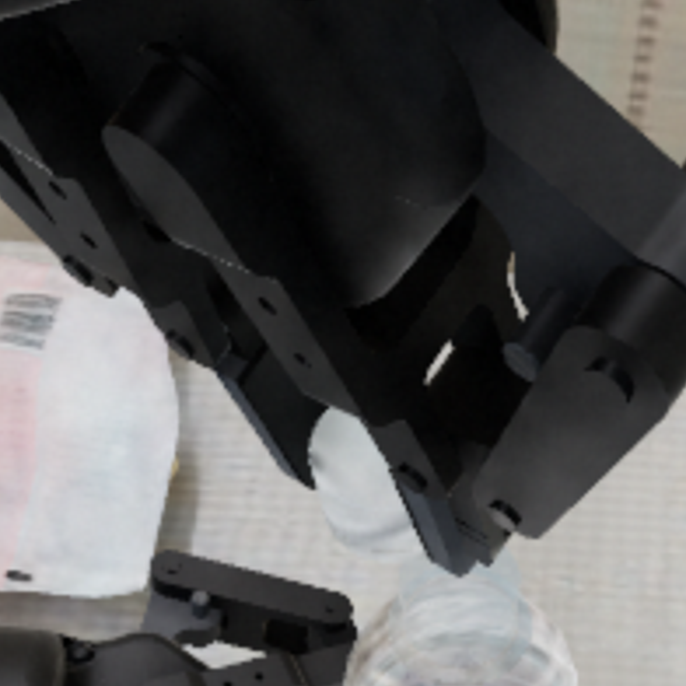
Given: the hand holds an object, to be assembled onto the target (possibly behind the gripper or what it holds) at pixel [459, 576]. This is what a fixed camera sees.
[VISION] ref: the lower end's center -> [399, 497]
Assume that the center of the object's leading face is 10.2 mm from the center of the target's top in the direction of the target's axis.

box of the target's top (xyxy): [398, 527, 520, 627]
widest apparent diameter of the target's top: 123 px
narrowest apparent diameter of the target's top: 100 px
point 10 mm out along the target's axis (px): [459, 544]
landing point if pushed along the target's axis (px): [402, 531]

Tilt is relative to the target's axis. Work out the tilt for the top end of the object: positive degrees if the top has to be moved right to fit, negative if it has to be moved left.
+4°

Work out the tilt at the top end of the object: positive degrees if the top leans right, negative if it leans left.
-4°

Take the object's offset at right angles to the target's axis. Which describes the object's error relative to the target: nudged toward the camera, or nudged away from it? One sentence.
It's nudged away from the camera.

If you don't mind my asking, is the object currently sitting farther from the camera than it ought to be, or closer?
farther

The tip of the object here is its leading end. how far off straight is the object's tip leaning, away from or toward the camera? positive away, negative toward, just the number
+4°

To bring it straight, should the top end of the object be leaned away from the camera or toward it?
Lean it 4 degrees away from the camera.
